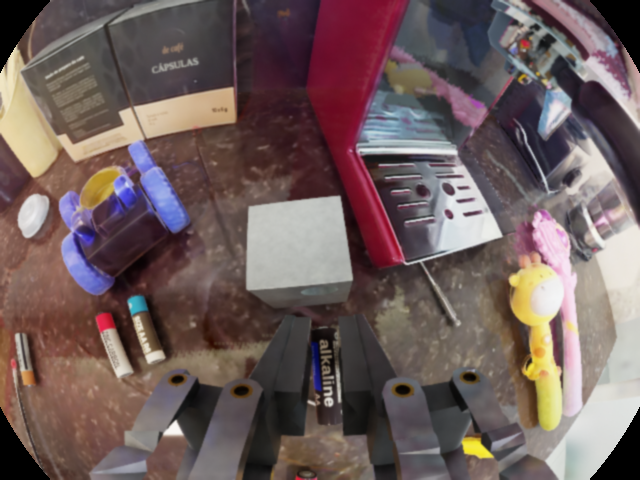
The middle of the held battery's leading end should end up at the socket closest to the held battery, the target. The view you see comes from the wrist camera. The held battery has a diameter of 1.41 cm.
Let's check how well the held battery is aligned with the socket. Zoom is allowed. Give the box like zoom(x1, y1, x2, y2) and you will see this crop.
zoom(220, 250, 410, 440)
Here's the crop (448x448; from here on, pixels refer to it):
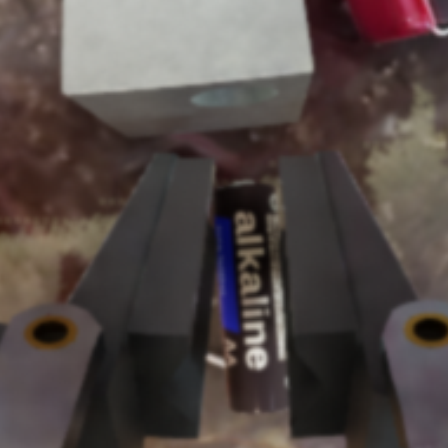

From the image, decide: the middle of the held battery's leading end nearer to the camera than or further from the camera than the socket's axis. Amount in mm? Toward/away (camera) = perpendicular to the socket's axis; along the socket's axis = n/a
Can't tell exactly from this view: somewhere between 8.0 mm nearer and 3.0 mm further. A closer look or another angle would help.

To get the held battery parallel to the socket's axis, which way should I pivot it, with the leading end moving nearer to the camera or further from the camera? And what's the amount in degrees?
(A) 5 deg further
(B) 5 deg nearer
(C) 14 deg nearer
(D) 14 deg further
B

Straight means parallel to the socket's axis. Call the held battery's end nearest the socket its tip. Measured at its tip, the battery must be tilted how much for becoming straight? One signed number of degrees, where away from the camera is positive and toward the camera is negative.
-5°
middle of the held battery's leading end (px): (243, 182)
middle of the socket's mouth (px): (234, 97)
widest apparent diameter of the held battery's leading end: 62 px
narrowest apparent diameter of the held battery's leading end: 10 px
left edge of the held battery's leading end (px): (212, 185)
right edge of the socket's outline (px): (277, 92)
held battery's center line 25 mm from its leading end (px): (253, 295)
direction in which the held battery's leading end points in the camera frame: [-0.08, -0.87, 0.49]
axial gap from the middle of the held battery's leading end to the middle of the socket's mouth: 19.6 mm
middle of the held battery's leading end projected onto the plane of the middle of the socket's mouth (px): (235, 96)
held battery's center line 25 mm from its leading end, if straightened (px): (254, 294)
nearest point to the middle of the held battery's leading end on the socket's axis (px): (242, 182)
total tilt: 5 deg
